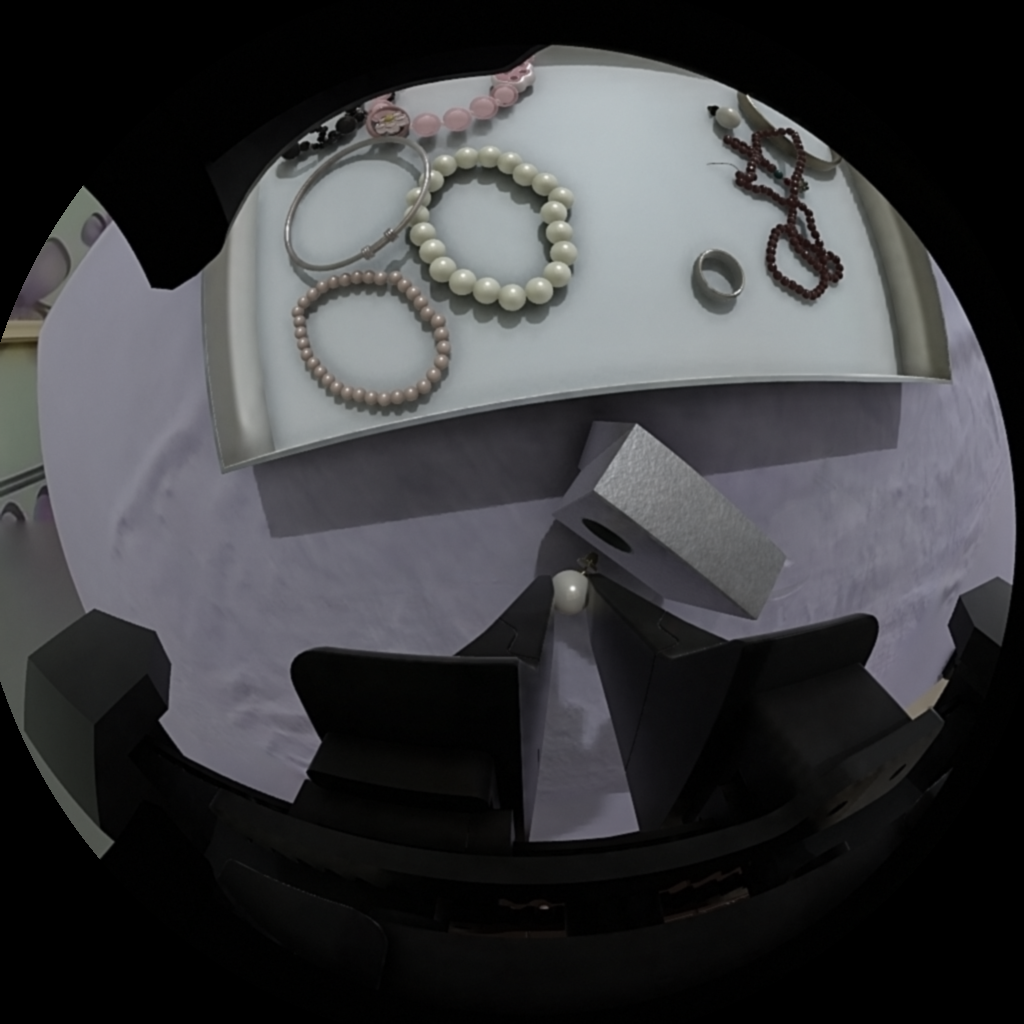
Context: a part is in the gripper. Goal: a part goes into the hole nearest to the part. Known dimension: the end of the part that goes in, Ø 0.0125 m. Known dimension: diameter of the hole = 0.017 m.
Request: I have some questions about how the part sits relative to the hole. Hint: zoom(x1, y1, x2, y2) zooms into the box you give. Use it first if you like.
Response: zoom(510, 470, 670, 630)
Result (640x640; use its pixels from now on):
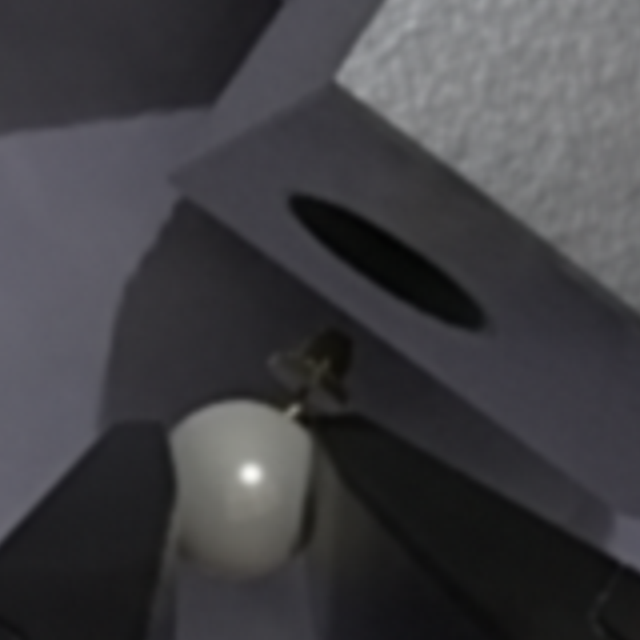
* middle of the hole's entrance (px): (386, 263)
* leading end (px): (342, 334)
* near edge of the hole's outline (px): (401, 240)
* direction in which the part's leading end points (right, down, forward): [0.58, -0.78, 0.22]
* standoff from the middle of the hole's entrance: 5 mm
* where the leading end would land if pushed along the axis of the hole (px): (378, 279)
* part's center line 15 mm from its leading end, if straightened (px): (228, 501)
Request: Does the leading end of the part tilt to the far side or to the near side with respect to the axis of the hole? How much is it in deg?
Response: 6° to the far side
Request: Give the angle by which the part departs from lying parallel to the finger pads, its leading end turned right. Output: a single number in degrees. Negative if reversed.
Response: 36
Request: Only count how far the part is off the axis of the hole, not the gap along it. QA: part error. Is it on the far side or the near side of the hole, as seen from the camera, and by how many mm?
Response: Far side, 6 mm
